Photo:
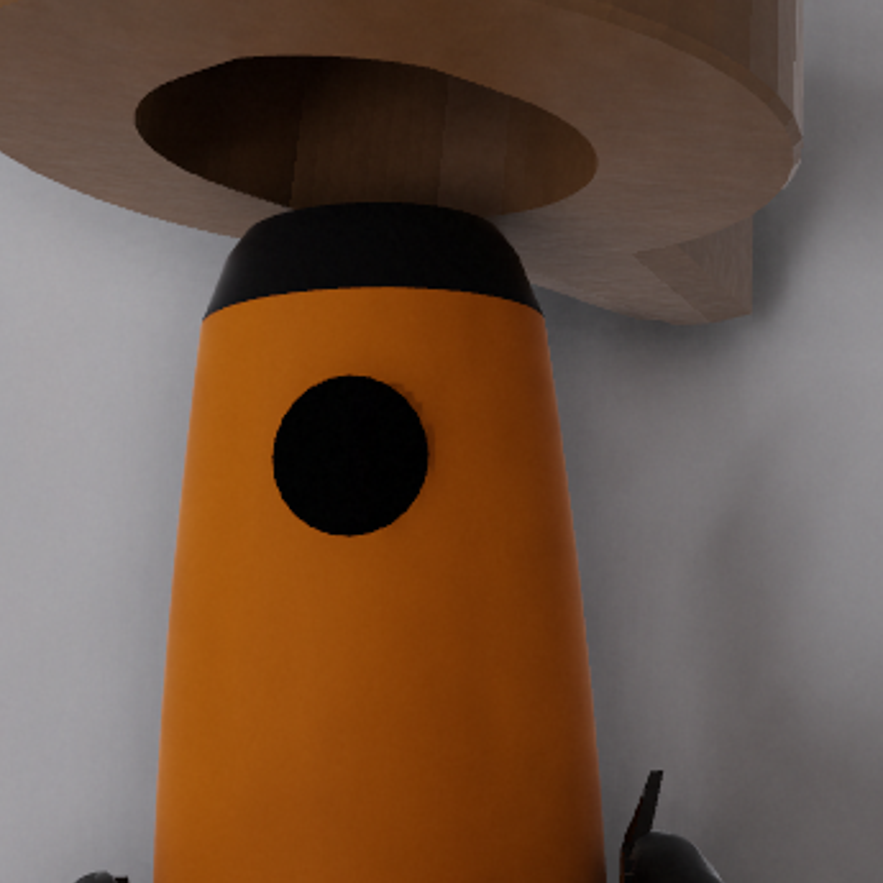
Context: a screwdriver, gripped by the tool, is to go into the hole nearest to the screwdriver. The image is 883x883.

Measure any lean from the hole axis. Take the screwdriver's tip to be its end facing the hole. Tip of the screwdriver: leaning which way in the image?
Left
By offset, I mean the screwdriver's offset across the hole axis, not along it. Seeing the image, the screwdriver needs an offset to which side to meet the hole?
The left
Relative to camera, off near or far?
Far
